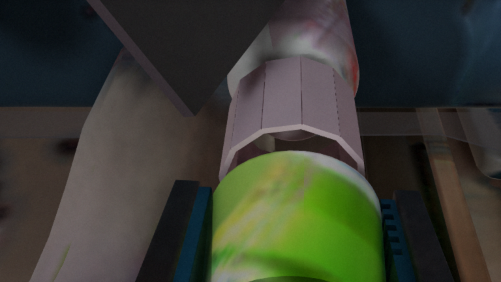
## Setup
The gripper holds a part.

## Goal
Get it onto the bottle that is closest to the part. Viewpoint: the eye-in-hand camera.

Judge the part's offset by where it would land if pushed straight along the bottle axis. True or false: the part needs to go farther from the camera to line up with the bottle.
False
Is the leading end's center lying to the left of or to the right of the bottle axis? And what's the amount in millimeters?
0.4 mm right
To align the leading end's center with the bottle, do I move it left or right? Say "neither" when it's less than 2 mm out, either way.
neither
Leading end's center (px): x=294, y=215
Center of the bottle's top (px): x=292, y=184
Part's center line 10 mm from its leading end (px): x=293, y=246
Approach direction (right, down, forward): [0.07, -0.60, 0.79]
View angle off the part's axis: 44 deg
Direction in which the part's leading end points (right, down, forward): [0.07, -0.60, 0.79]
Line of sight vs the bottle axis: 41 deg
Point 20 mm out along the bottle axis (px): x=292, y=248
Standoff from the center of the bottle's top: 2.3 mm
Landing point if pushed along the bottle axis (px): x=294, y=208
